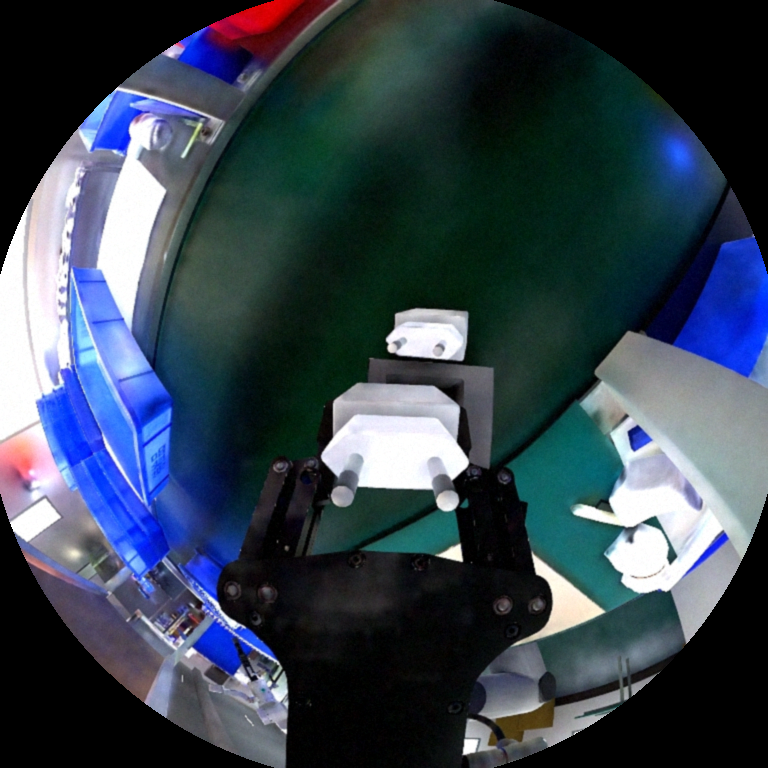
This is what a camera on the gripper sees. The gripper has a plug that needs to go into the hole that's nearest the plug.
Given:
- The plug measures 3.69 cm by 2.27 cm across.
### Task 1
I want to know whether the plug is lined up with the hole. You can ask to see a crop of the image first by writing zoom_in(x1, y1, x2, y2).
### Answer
zoom_in(230, 140, 620, 530)
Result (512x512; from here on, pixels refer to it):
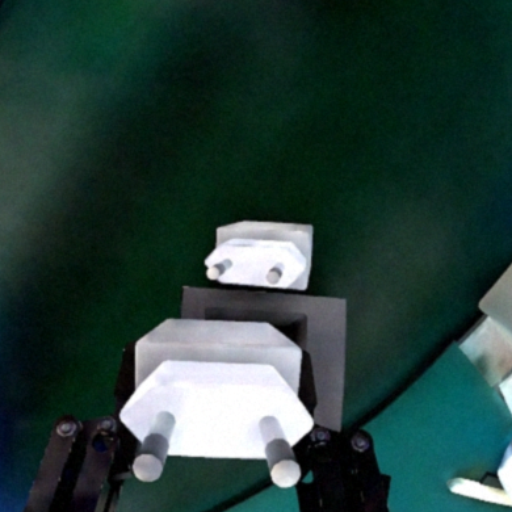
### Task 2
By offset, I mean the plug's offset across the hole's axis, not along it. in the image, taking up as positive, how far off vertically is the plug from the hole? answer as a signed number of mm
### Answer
-3.7 mm
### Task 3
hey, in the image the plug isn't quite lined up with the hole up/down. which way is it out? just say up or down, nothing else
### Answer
down
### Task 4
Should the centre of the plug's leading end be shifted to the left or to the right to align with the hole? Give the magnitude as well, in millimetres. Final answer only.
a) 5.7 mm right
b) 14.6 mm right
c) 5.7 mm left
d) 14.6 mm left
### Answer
b
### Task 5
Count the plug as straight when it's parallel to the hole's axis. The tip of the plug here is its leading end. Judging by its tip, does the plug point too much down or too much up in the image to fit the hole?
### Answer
up
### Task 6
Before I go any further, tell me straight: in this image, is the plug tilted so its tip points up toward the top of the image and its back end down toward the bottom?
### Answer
Yes
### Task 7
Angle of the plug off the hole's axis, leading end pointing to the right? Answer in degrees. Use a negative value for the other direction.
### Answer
0
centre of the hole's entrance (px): (255, 343)
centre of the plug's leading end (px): (216, 352)
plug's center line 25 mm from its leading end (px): (216, 368)
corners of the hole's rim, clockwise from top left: (205, 306), (307, 313), (304, 380), (200, 374)
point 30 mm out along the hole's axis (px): (266, 335)
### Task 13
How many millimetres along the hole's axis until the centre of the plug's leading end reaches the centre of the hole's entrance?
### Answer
Can't tell exactly when looking along the axis: roughly 0 to 10 mm. A side view would settle it.
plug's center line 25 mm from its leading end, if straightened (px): (217, 347)
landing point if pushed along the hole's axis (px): (216, 353)
